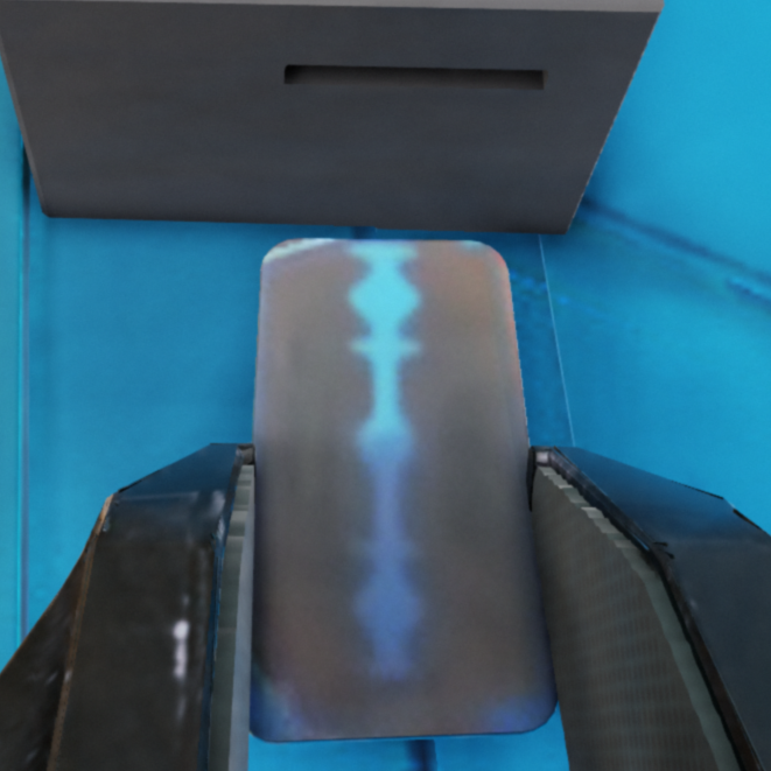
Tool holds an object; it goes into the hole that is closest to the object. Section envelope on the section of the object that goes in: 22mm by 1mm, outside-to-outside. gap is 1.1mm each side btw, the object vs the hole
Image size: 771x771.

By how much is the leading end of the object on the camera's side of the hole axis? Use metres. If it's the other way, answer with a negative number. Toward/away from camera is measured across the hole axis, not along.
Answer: 0.0038

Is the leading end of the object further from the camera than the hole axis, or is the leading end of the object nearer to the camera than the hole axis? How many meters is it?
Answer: 0.0038 m nearer

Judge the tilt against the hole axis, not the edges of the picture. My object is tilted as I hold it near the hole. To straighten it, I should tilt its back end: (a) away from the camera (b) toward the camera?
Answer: a

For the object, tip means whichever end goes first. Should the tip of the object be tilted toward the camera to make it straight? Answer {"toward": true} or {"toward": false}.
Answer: {"toward": true}

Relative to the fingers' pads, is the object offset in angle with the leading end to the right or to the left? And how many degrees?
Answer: 2° right
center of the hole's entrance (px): (415, 77)
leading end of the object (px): (384, 239)
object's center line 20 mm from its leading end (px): (387, 463)
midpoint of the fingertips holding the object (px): (390, 470)
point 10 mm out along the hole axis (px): (417, 171)
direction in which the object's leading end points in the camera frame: [0.05, -0.86, 0.51]
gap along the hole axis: 0.0188 m
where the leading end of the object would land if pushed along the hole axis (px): (381, 54)
